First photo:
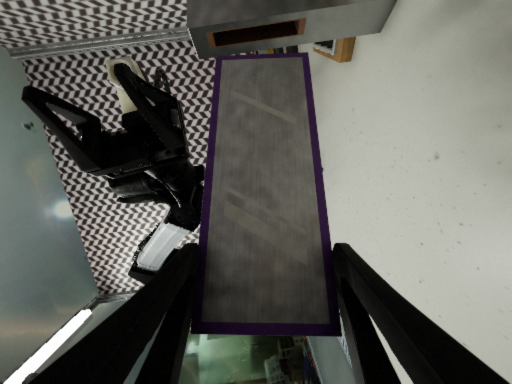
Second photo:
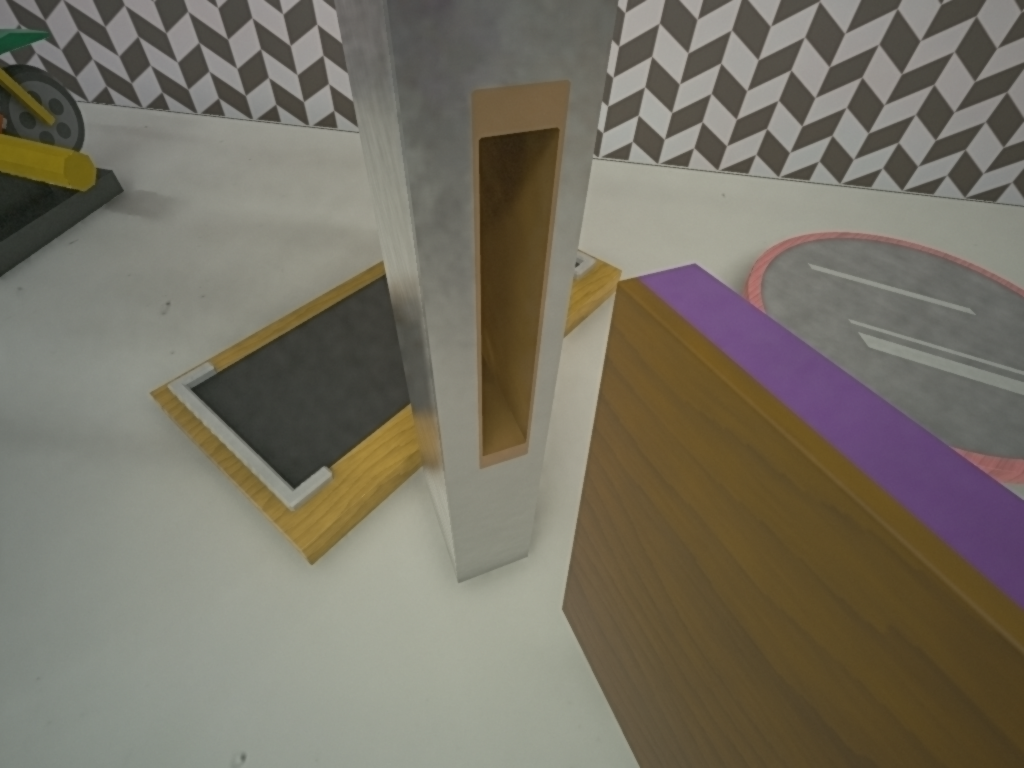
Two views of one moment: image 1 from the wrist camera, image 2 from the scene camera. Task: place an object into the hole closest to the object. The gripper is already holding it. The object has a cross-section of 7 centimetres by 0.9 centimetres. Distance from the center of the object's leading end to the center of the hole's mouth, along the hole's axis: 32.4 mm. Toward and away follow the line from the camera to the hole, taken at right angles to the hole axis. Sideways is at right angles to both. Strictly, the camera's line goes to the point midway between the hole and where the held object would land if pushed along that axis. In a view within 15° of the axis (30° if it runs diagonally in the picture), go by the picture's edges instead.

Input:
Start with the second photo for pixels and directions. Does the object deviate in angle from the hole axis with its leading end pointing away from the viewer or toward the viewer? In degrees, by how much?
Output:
Away, 6.2 deg

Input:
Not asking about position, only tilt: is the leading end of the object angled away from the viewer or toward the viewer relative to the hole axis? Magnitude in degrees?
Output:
Away, 6.2 deg

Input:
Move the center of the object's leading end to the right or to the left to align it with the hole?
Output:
Left

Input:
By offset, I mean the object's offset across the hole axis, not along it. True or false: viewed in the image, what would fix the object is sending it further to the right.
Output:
False

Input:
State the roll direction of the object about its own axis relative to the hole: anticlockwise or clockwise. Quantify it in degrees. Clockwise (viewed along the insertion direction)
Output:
Clockwise, 0.9 deg

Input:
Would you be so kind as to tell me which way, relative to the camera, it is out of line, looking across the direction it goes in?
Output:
Away from the camera

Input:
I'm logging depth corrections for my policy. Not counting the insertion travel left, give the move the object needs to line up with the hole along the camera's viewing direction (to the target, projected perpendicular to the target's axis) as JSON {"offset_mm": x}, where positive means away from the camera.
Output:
{"offset_mm": -1}
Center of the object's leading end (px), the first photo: [261, 59]
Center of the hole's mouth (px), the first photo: [256, 33]
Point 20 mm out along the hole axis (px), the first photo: [259, 50]
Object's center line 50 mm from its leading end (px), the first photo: [262, 111]
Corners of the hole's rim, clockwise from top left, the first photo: [212, 32], [299, 19], [297, 34], [215, 46]
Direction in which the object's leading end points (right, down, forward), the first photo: [0.00, -0.95, 0.32]
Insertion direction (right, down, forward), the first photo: [-0.12, -0.94, 0.30]
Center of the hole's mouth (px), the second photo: [510, 339]
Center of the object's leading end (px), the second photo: [607, 489]
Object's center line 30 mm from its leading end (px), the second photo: [760, 717]
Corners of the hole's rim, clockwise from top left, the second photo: [478, 137], [560, 126], [526, 442], [482, 456]
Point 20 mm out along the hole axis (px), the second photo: [557, 425]
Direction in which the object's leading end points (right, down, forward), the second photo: [-0.39, -0.63, 0.68]
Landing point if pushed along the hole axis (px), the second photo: [519, 338]
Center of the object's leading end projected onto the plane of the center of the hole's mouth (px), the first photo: [256, 31]

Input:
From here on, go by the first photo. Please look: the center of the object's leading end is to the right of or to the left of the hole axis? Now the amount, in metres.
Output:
Right, 0.001 m

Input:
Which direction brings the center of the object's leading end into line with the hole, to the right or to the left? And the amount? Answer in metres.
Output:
Left, 0.001 m
